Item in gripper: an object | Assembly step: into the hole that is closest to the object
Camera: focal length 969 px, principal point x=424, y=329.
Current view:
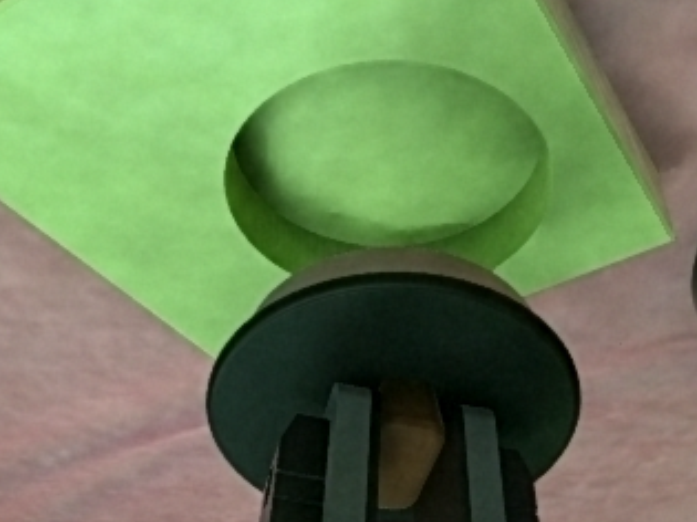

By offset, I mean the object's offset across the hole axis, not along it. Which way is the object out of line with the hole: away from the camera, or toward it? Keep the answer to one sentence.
It is out of line away from the camera.
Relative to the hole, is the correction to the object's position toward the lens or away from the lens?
Toward the lens
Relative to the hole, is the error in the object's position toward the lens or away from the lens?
Away from the lens
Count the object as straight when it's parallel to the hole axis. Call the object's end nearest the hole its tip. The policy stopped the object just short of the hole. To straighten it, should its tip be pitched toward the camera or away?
Its tip should be pitched toward the camera.
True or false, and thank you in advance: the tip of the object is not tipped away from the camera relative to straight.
False
